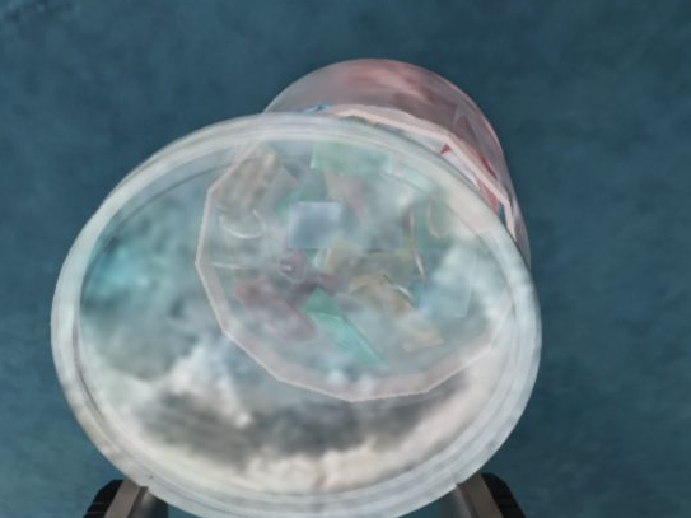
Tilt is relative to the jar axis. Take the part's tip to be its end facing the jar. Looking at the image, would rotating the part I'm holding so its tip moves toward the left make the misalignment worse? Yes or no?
Yes
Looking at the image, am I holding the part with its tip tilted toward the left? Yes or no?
Yes
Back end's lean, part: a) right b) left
a
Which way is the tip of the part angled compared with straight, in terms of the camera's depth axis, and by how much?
Away from the camera, 2°
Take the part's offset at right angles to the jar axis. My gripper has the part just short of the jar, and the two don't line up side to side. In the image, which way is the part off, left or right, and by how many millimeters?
Left, 9 mm
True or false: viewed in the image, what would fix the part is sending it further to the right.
True
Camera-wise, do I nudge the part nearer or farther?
farther
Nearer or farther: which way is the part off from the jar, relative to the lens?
Nearer
